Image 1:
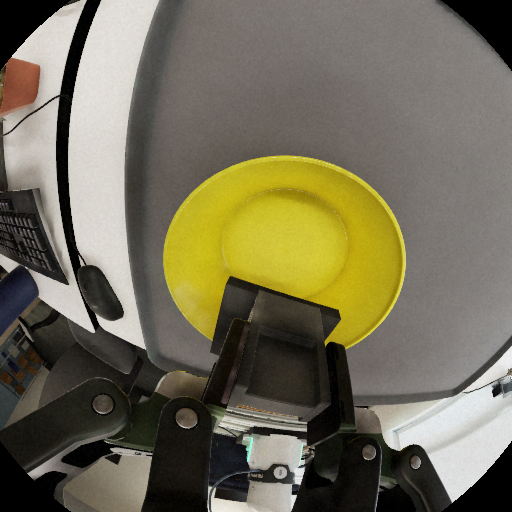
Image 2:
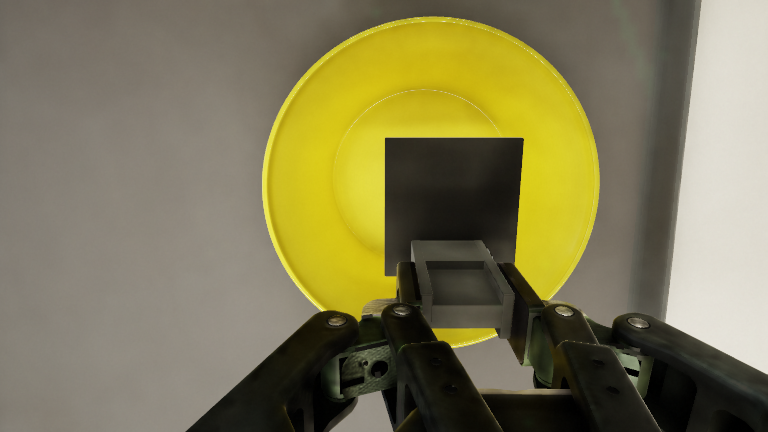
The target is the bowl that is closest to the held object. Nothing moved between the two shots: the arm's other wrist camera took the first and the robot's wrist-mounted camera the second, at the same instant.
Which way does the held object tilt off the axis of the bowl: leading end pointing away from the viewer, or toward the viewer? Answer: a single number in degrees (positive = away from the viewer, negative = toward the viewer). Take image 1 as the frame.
6

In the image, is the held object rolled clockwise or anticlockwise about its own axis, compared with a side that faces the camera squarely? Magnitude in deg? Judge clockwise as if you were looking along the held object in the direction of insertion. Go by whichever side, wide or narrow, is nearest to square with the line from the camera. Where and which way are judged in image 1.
Clockwise, 12°

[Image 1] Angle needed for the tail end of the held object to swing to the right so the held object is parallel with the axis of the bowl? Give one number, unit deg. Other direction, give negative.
1

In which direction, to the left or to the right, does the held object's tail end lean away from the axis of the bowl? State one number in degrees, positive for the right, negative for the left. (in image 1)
-1

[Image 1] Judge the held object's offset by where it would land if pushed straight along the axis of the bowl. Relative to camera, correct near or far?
Near

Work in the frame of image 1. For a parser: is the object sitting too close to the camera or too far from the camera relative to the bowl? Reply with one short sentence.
It is too far from the camera.

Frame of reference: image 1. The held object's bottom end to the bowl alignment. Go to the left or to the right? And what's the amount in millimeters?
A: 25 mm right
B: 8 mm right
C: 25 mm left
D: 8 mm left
B

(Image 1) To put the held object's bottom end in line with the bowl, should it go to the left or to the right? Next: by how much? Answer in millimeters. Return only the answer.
Right, 8 mm
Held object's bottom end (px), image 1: (267, 334)
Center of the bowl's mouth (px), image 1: (283, 293)
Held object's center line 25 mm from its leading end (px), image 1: (262, 369)
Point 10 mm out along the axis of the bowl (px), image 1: (283, 303)
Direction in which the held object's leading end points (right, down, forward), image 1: [0.14, -0.41, 0.90]
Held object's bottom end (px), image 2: (450, 206)
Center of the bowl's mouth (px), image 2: (427, 198)
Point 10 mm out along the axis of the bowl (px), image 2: (429, 201)
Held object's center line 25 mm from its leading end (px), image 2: (459, 225)
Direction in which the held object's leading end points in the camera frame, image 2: [-0.01, -0.31, 0.95]
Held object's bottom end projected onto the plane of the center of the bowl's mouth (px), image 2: (442, 192)
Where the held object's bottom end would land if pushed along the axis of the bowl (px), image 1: (272, 293)

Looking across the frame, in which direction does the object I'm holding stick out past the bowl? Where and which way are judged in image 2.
To the right.

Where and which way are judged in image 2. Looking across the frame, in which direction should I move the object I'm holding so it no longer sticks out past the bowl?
To the left.
